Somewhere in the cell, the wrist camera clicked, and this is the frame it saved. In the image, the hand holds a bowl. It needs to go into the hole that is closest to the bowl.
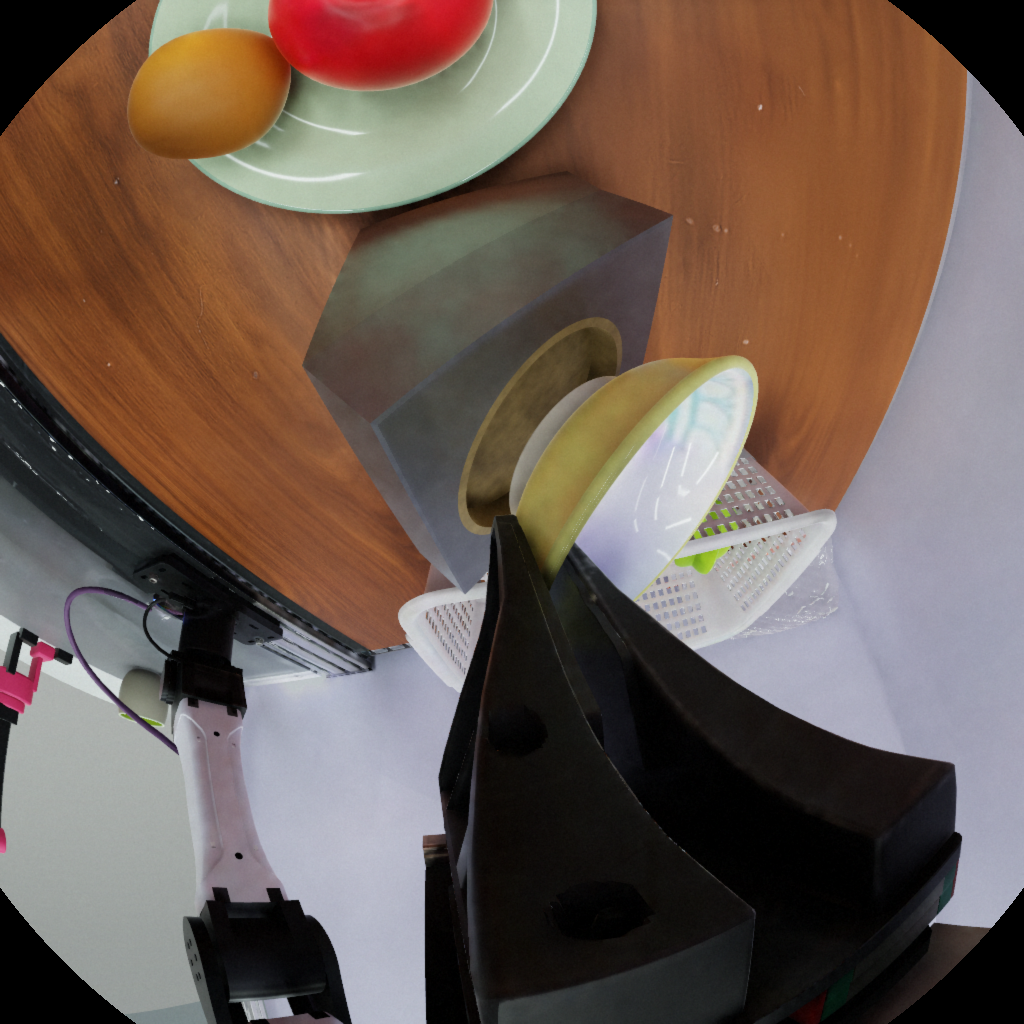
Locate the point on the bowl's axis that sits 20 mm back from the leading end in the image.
[617, 486]
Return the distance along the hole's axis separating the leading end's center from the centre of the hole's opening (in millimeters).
13
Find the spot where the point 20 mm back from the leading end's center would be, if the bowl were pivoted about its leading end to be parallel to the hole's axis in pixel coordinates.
[620, 487]
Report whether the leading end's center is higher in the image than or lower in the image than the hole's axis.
lower
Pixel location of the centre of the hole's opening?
[550, 433]
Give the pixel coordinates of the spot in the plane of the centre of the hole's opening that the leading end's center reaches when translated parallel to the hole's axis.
[550, 438]
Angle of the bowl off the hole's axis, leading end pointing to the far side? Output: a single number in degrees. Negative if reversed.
11
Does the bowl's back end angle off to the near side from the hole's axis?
yes
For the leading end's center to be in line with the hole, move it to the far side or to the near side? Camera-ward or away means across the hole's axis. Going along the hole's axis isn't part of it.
near side
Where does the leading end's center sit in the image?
[577, 457]
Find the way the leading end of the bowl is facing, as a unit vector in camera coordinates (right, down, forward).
[-0.64, -0.57, 0.51]
